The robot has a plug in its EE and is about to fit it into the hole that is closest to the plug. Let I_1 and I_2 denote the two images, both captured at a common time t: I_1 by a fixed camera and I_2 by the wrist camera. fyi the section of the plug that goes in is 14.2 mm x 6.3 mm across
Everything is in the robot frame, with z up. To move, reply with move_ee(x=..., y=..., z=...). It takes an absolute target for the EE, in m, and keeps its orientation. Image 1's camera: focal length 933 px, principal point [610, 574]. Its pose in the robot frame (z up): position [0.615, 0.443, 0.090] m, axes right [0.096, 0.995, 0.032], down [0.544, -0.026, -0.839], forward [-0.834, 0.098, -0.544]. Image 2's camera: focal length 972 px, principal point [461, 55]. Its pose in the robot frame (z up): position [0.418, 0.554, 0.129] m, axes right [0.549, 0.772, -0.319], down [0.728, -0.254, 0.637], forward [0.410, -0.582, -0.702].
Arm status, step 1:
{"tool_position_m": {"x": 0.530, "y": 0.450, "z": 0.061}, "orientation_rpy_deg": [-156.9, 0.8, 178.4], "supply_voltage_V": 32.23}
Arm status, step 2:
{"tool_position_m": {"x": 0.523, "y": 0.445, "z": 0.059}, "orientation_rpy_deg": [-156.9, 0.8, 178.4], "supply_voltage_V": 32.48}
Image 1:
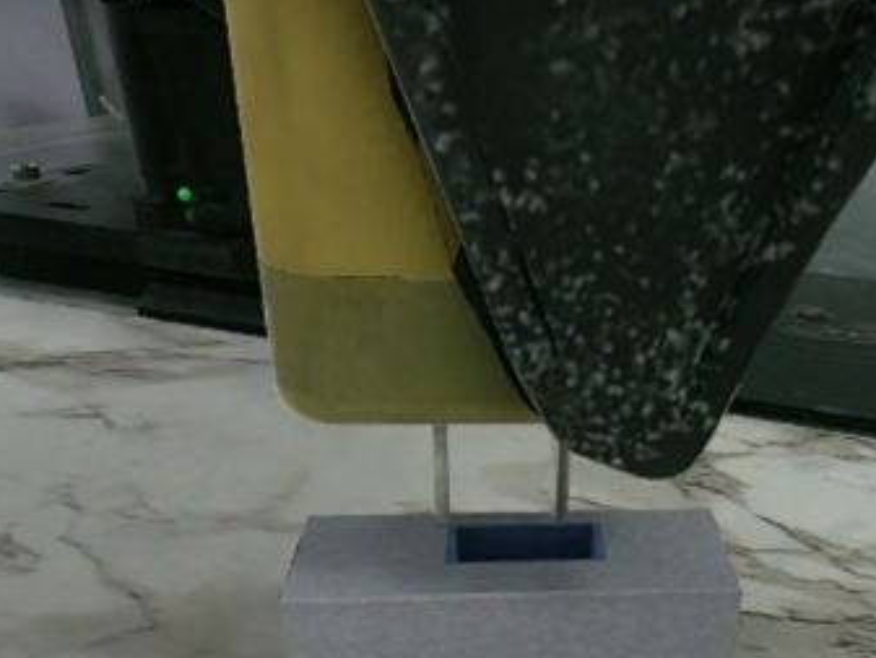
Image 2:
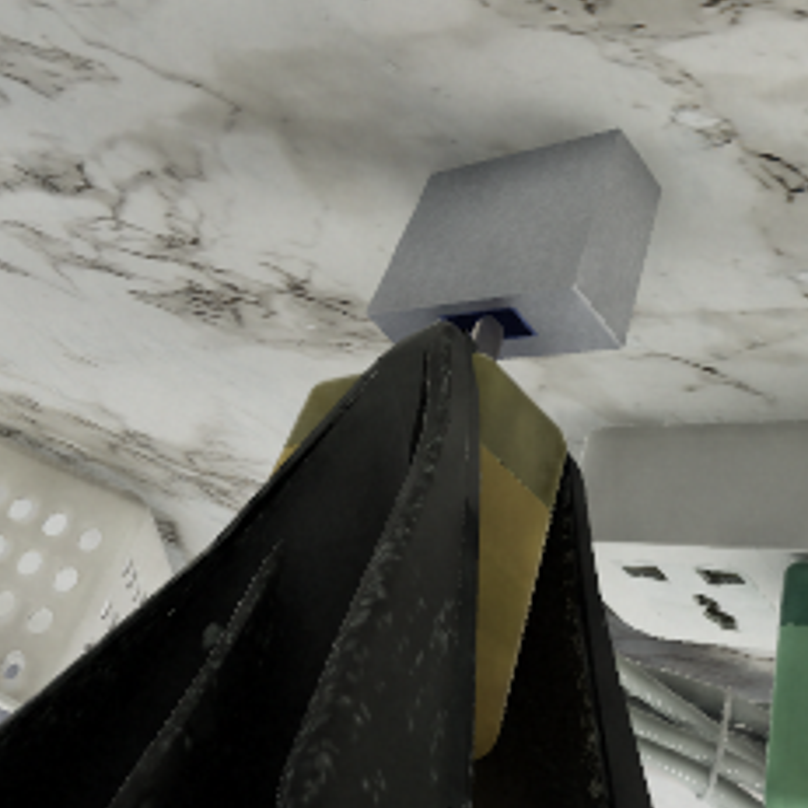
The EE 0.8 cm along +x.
move_ee(x=0.531, y=0.445, z=0.059)
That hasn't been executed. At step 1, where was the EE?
{"x": 0.530, "y": 0.450, "z": 0.061}
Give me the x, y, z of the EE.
{"x": 0.523, "y": 0.445, "z": 0.059}
